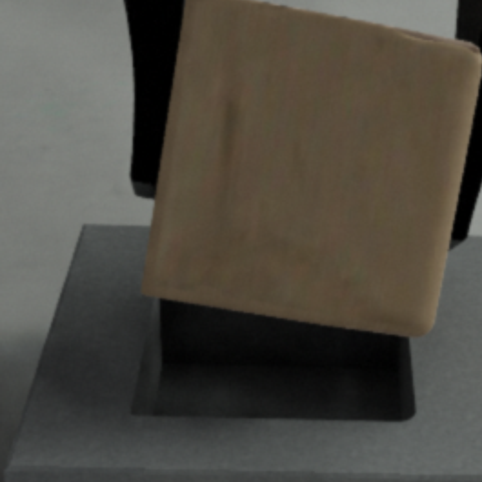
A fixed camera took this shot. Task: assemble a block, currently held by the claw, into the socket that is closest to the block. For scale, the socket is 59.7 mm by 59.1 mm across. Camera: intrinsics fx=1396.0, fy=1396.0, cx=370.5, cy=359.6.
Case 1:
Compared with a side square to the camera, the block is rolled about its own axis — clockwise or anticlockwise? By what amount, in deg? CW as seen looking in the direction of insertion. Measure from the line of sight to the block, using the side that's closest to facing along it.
Anticlockwise, 3°
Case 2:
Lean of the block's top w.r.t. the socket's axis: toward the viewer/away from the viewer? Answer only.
Away
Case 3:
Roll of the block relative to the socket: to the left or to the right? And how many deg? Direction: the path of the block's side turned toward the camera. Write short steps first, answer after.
Across its leading end, its midline runs from (149, 277) to (415, 321)
Matched to the socket, that would run from (149, 276) to (416, 321)
So it's rolled about 1° to the right
Answer: Right, 1°
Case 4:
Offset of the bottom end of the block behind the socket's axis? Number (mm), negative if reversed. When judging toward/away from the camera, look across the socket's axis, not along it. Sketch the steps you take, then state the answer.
Leading end at (284, 299), socket at (278, 343)
Gap along the axis ≈ 13.8 mm
Pushed straight in, it lands at (283, 352)
Its miss has a component of 9.1 px toward the viewer
Scale that way ≈ 2.37 px/mm
Offset = 9.1 / 2.37 = 3.8 mm
Answer: -3.8
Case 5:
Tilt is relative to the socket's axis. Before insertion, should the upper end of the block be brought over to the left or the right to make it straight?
left
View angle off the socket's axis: 58°
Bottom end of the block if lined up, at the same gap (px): (278, 290)
